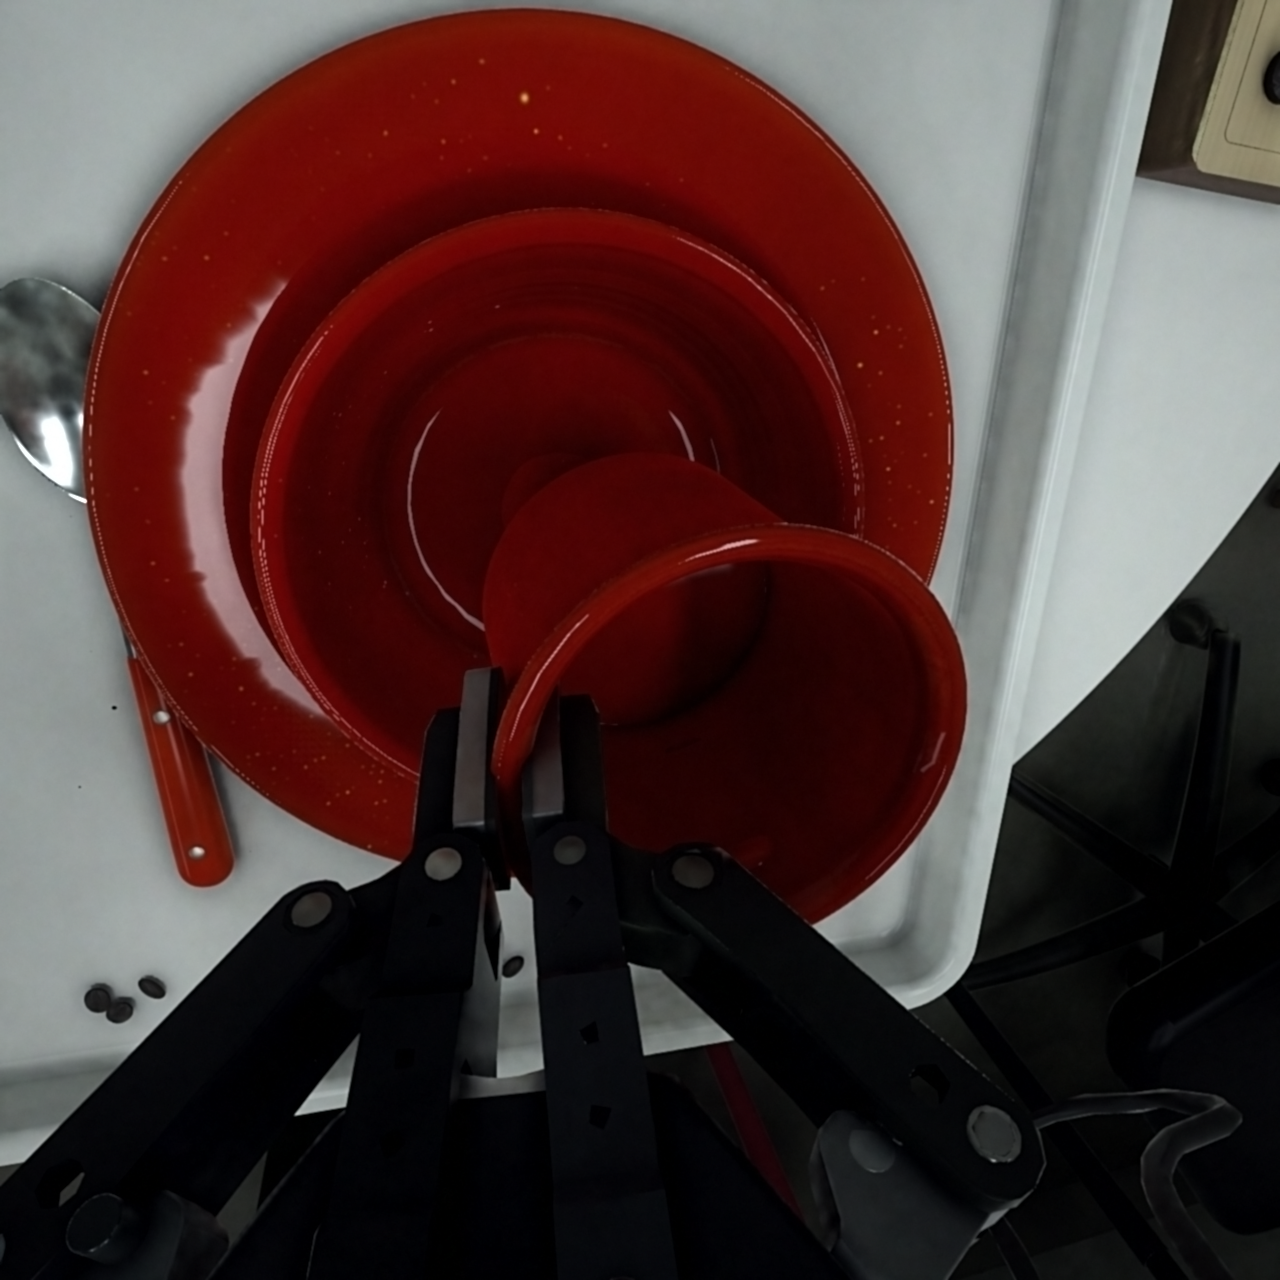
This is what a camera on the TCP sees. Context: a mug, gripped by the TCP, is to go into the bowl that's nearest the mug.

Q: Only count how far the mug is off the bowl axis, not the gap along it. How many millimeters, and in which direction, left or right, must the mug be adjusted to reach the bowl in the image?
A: 11.3 mm, left
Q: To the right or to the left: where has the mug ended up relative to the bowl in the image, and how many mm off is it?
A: To the right, 11.3 mm
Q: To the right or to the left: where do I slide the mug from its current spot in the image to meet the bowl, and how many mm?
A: To the left, 11.3 mm
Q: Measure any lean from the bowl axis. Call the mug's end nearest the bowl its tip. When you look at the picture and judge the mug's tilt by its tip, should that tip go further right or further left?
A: The tip should go further right.
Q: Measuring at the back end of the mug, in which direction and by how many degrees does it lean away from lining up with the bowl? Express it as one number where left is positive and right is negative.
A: -2°
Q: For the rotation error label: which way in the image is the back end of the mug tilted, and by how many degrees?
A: Right, 2°
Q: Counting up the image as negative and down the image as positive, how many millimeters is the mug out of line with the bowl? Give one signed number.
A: +11.0 mm
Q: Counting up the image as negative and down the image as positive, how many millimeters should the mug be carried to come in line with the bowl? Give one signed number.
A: -11.0 mm
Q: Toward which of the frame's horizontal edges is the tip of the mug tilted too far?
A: Toward the top edge
